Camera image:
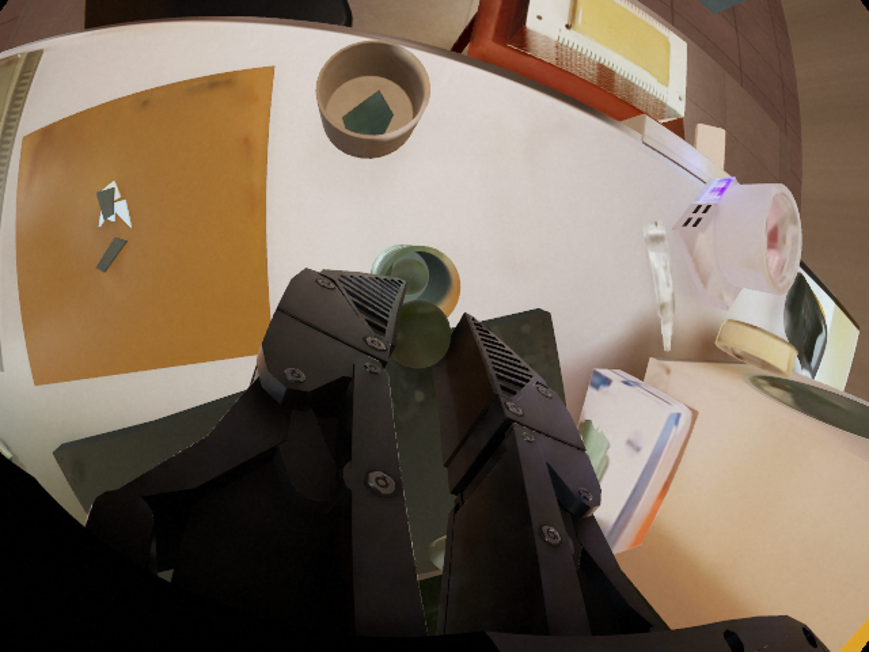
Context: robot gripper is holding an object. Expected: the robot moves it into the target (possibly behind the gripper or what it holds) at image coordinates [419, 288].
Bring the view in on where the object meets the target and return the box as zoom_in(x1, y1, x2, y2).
zoom_in(250, 170, 500, 420)
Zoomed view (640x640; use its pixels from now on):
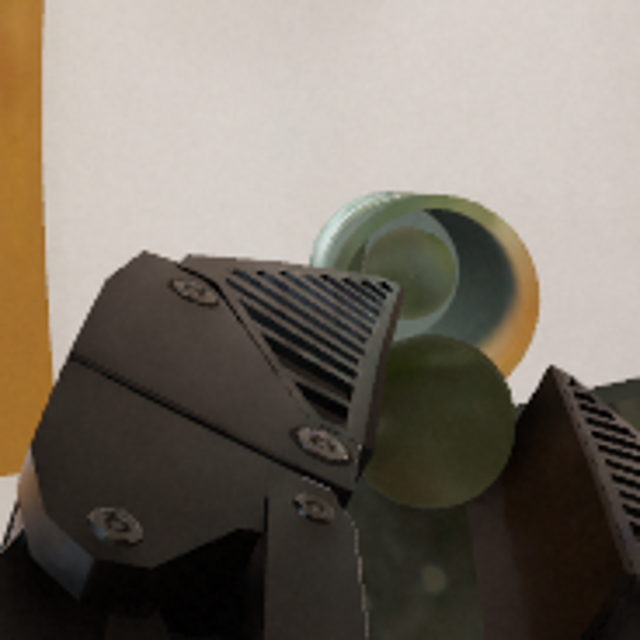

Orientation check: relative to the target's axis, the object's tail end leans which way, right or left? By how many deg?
Left, 16 deg

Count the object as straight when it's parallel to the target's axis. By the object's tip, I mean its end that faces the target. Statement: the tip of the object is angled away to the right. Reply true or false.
true

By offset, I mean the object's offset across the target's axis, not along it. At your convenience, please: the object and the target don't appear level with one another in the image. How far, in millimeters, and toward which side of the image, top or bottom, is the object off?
Toward the bottom, 15.0 mm
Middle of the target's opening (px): [435, 303]
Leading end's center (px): [431, 416]
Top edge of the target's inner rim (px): [435, 207]
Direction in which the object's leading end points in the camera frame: [0.06, -0.24, 0.97]

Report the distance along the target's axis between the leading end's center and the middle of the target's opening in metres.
Can't tell exactly when looking along the axis: probably 0.0110 to 0.0290 m. A side view would settle it.
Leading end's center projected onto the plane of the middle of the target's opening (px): [412, 389]
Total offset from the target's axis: 0.0156 m
